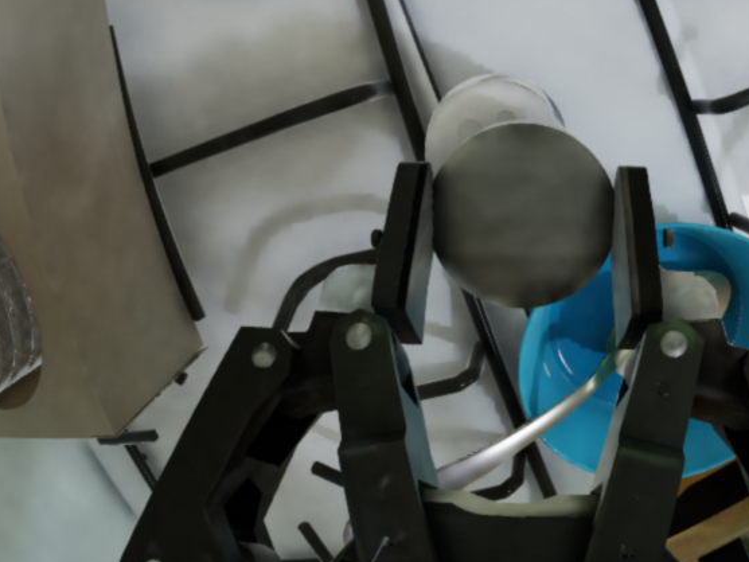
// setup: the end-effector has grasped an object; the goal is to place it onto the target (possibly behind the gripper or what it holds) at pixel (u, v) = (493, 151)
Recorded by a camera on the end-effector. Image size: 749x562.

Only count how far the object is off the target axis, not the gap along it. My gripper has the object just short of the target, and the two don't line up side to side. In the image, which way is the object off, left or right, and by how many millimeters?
Right, 8 mm
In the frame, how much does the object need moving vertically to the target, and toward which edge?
13 mm, toward the top edge
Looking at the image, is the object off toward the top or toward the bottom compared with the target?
It's off toward the bottom of the image.
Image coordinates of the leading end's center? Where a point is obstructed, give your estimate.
(522, 207)
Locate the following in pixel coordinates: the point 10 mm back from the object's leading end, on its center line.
(522, 216)
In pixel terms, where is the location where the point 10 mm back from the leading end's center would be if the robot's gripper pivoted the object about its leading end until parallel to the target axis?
(522, 216)
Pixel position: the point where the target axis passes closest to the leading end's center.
(491, 158)
